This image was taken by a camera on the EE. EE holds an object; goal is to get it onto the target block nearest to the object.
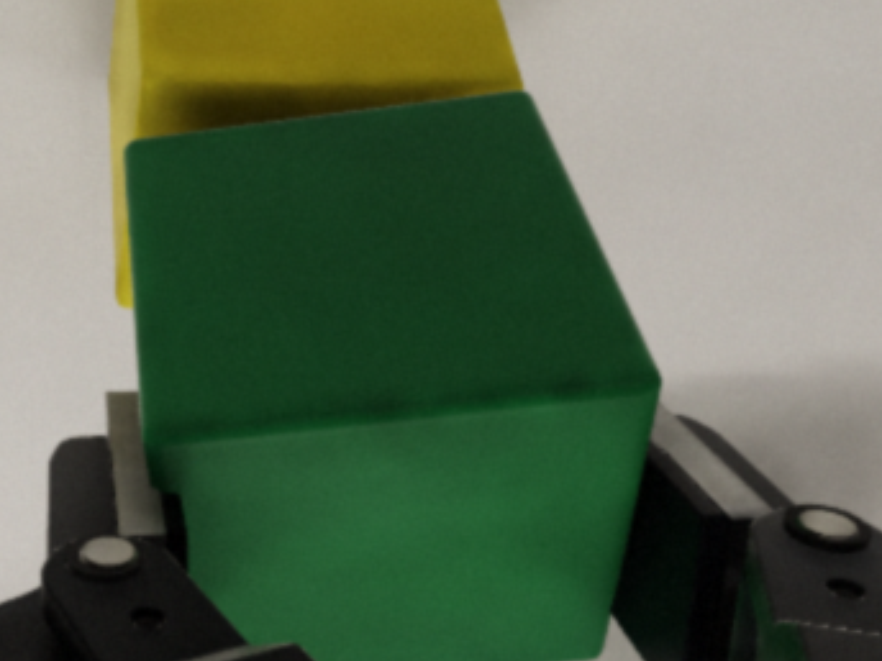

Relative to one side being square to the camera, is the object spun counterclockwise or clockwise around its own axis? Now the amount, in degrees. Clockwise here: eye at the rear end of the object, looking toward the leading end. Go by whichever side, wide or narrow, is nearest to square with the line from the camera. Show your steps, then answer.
Across its leading end, its midline runs from (144, 281) to (515, 237)
Square to the camera, that would run from (149, 300) to (515, 216)
So it's rolled about 8° clockwise
So: 8 deg clockwise

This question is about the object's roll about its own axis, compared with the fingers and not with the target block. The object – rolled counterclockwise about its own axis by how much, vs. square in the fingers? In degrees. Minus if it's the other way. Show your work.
Across its leading end, its midline runs from (144, 281) to (515, 237)
Square in the fingers, that would run from (143, 264) to (512, 254)
So it's rolled about 7° counterclockwise
So: 7

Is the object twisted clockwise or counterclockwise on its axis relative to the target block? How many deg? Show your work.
Across its leading end, its midline runs from (144, 281) to (515, 237)
Matched to the target block, that would run from (143, 255) to (509, 263)
So it's rolled about 11° counterclockwise
So: 11 deg counterclockwise

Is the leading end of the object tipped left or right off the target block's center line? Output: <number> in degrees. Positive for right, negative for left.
-3

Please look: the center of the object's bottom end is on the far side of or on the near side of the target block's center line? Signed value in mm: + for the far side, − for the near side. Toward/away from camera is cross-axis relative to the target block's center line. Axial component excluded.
-0.6

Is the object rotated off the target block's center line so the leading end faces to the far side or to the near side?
far side

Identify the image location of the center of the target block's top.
(302, 212)

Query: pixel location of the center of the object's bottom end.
(327, 259)

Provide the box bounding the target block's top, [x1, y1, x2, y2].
[115, 78, 531, 319]

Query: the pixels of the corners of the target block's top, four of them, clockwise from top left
(141, 78), (531, 88), (430, 319), (115, 313)

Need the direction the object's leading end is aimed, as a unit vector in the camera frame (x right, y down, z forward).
[-0.02, -0.68, 0.73]

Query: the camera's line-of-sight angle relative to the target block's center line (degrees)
50

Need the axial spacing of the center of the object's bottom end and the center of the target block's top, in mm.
9.4

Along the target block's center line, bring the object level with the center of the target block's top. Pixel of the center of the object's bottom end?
(319, 206)
